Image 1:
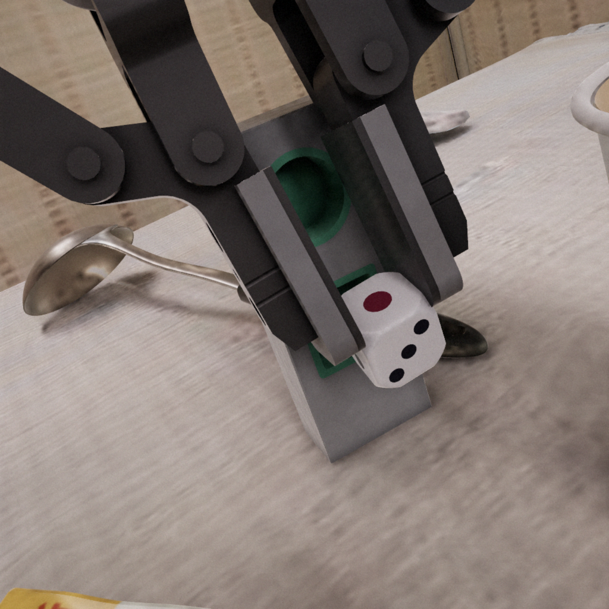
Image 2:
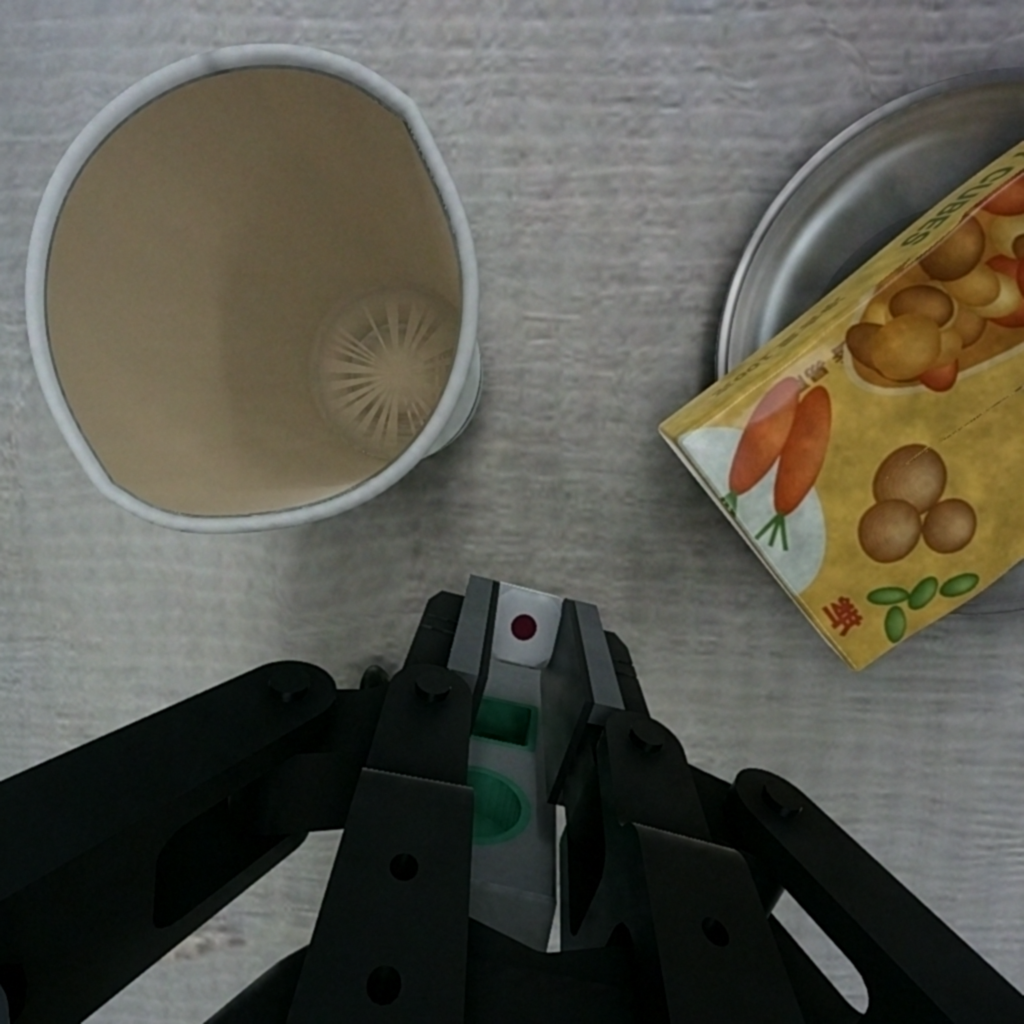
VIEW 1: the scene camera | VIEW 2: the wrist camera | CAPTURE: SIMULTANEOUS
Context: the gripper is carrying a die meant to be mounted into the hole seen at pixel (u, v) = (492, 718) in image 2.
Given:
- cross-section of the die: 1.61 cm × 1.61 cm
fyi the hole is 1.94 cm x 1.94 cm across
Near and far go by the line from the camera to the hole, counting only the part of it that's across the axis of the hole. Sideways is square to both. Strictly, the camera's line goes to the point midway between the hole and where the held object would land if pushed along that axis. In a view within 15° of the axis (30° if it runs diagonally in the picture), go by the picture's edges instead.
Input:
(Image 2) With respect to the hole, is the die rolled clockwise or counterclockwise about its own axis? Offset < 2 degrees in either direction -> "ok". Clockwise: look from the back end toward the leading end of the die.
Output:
Counterclockwise
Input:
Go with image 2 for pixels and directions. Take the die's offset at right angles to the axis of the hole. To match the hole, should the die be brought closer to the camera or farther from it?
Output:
Farther
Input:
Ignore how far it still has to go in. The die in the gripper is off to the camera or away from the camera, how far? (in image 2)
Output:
To the camera, 11.8 mm.
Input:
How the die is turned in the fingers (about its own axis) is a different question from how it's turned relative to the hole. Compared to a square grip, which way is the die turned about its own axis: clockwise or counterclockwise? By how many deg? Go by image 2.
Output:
Counterclockwise, 1.2 degrees
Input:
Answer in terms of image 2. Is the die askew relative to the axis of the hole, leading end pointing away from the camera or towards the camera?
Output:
Towards
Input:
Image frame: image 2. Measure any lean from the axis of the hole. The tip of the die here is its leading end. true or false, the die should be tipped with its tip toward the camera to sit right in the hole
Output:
false
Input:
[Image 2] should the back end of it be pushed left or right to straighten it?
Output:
left
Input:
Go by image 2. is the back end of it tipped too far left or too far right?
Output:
right
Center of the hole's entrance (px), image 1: (347, 321)
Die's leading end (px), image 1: (369, 309)
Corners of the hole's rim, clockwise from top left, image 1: (301, 305), (369, 272), (389, 337), (325, 370)
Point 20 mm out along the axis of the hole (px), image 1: (386, 348)
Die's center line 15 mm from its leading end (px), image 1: (406, 348)
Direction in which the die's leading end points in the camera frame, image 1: [-0.39, -0.49, 0.78]
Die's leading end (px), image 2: (511, 657)
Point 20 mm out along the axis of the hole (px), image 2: (506, 645)
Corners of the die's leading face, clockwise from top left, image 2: (476, 643), (538, 658), (550, 672), (479, 655)
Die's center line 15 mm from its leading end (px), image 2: (526, 593)
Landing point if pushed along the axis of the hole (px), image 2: (494, 744)
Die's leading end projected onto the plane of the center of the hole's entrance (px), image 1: (327, 284)
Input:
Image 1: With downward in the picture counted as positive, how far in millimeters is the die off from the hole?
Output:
-5.1 mm
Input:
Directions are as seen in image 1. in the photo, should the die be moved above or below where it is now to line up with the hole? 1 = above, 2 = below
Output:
2
